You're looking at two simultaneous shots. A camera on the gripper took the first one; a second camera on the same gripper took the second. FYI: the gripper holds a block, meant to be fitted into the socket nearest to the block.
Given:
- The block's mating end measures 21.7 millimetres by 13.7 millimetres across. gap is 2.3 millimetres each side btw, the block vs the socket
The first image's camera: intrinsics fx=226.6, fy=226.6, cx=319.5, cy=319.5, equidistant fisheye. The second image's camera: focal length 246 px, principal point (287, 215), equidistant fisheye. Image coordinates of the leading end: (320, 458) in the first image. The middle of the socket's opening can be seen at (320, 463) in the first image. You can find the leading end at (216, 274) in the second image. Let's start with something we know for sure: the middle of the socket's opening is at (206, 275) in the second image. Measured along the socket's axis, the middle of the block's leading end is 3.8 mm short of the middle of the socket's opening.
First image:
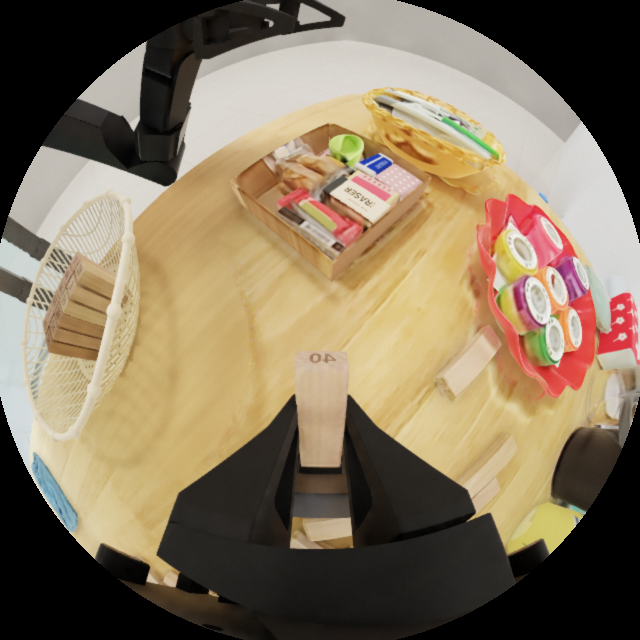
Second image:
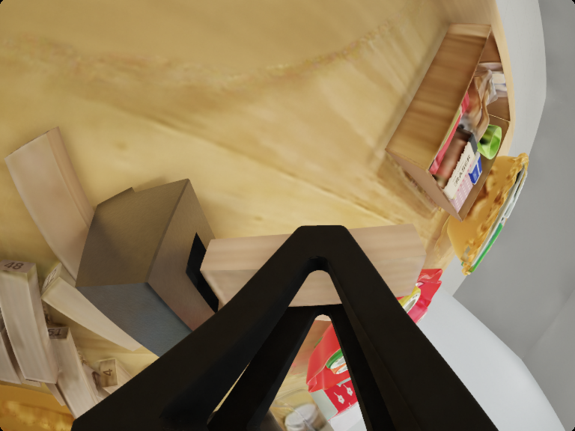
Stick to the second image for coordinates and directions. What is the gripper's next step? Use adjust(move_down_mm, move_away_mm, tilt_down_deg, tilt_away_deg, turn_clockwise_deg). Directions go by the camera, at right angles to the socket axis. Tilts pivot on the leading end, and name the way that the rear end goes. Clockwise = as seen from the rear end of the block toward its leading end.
adjust(0.0, -0.2, -6, 5, 0)
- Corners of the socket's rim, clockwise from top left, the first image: (299, 452), (342, 452), (344, 474), (296, 473)
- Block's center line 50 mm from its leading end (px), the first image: (321, 390)
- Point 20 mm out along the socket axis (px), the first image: (320, 438)
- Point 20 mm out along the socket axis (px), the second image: (261, 267)
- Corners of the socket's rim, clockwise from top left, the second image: (196, 230), (221, 277), (217, 316), (185, 272)
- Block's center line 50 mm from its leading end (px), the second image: (365, 266)
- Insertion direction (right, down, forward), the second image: [-0.98, 0.18, 0.03]
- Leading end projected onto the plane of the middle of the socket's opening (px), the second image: (206, 275)
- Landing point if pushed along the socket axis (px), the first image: (320, 462)
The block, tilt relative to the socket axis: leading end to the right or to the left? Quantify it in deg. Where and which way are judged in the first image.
0 deg
